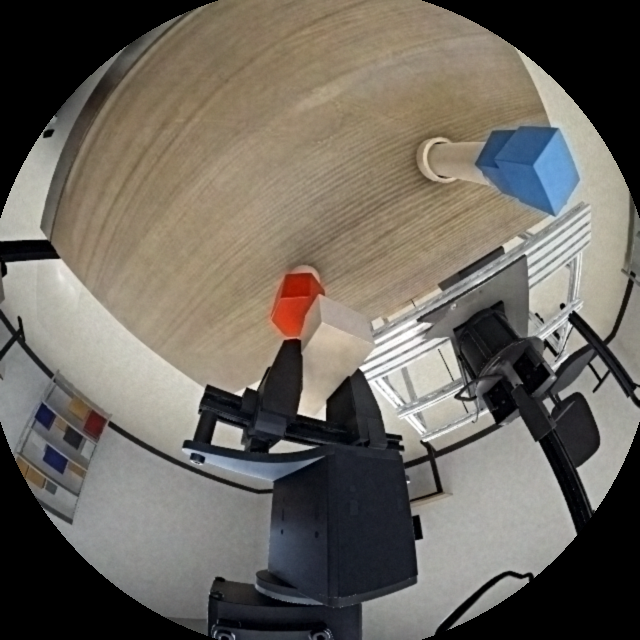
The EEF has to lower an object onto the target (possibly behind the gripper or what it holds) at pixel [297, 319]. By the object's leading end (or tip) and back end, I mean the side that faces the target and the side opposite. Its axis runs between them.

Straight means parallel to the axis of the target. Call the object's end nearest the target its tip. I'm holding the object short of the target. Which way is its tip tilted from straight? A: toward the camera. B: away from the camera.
B
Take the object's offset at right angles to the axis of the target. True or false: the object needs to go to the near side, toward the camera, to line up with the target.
False
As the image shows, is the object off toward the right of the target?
Yes
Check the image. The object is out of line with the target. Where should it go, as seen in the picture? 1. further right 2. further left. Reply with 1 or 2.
2
